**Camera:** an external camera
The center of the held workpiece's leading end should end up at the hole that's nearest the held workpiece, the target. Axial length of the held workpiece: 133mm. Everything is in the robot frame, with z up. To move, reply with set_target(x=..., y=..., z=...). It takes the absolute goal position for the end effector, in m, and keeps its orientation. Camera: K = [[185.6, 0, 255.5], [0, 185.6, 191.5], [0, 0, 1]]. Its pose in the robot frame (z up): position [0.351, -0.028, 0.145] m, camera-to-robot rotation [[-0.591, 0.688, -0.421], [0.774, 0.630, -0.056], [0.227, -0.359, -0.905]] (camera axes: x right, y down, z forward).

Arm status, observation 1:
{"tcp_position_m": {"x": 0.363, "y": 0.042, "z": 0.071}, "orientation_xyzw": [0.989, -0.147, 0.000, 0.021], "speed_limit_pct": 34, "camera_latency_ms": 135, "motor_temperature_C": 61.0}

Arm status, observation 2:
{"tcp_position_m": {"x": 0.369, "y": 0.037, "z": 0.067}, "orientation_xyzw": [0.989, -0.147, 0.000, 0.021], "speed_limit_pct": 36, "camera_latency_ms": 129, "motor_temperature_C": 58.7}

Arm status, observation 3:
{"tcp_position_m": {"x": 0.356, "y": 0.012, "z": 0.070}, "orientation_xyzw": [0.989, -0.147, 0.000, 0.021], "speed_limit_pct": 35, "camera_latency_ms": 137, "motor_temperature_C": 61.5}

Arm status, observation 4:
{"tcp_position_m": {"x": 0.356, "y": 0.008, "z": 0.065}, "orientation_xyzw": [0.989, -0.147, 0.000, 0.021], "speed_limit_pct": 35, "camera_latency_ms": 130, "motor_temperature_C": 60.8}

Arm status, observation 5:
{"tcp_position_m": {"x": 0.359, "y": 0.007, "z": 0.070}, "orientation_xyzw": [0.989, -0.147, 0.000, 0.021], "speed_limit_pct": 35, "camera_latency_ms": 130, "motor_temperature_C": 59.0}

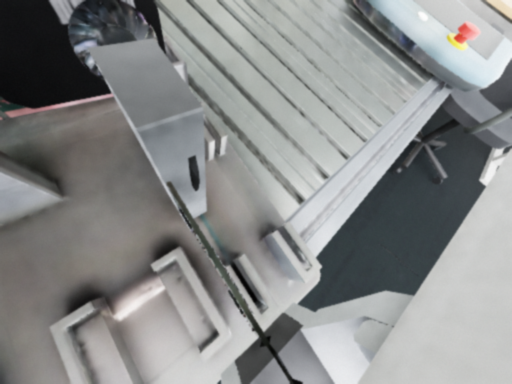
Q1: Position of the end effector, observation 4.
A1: {"x": 0.356, "y": 0.008, "z": 0.065}
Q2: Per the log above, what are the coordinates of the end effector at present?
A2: {"x": 0.359, "y": 0.007, "z": 0.070}
